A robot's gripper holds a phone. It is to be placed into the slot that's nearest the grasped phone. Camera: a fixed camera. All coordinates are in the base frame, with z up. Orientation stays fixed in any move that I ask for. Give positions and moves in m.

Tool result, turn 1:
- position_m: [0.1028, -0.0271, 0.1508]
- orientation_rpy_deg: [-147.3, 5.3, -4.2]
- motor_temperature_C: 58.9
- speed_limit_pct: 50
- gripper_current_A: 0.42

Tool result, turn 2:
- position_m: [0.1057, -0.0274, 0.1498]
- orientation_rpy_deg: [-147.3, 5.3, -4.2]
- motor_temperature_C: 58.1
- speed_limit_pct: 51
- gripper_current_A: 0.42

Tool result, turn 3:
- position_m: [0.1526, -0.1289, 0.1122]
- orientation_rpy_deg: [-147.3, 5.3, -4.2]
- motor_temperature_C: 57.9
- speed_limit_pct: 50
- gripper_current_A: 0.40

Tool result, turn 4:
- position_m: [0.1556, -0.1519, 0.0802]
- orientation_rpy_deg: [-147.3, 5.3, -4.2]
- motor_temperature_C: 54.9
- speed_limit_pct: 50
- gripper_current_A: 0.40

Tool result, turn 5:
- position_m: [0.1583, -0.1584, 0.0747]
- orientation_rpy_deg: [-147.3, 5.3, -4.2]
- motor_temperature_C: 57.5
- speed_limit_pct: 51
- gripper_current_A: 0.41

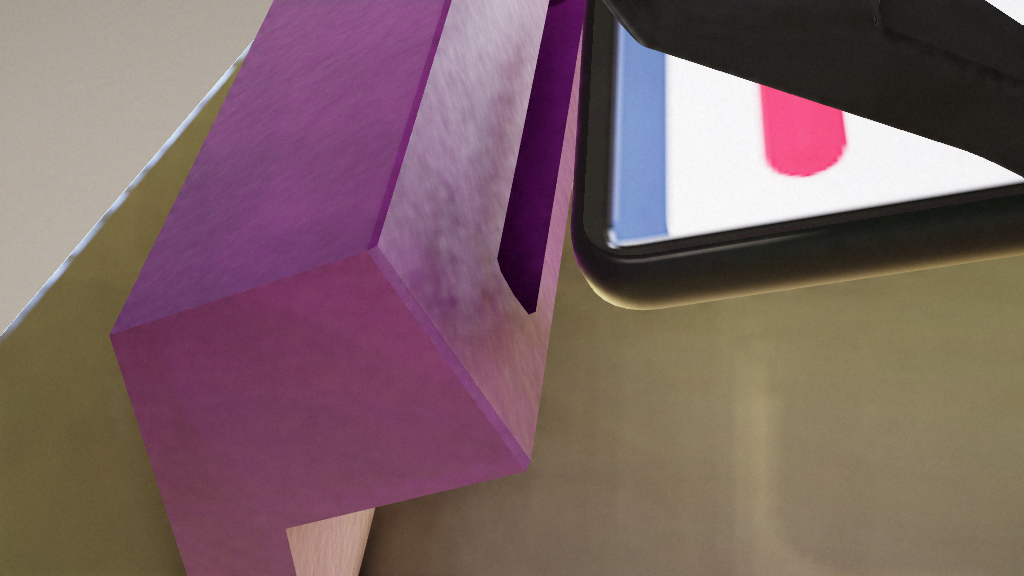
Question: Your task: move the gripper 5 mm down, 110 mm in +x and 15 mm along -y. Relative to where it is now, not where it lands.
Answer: [0.1100, -0.0150, -0.0050]
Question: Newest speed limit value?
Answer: 51%
